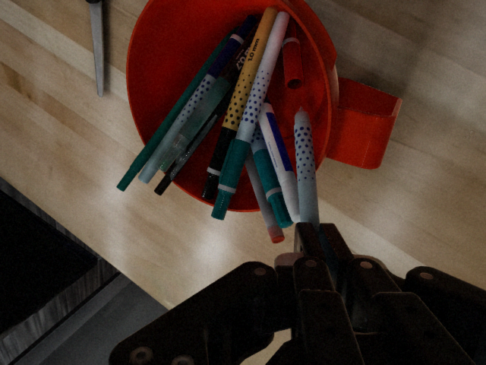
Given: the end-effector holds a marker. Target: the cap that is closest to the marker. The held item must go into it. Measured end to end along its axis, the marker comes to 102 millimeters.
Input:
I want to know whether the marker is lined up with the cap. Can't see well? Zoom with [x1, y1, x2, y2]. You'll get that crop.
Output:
[230, 40, 340, 150]
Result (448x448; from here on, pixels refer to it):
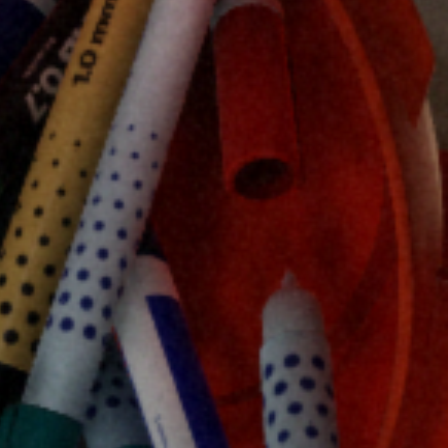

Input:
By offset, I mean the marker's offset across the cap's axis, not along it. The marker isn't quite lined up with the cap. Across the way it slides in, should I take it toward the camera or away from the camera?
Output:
toward

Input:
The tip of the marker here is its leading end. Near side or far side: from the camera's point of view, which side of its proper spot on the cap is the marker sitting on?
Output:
Far side

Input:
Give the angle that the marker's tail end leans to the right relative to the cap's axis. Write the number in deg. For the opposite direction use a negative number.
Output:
-1

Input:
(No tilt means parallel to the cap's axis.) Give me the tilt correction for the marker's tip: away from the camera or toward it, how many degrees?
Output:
Toward the camera, 4°
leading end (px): (288, 270)
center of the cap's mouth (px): (263, 179)
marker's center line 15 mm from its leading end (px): (295, 351)
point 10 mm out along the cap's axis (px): (269, 232)
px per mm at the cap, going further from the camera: 4.5
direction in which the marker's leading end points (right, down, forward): [0.02, -0.88, 0.48]
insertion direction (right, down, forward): [-0.01, -0.90, 0.43]
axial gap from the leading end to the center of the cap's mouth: 15 mm
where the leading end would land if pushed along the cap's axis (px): (280, 188)
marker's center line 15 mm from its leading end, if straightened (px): (297, 355)
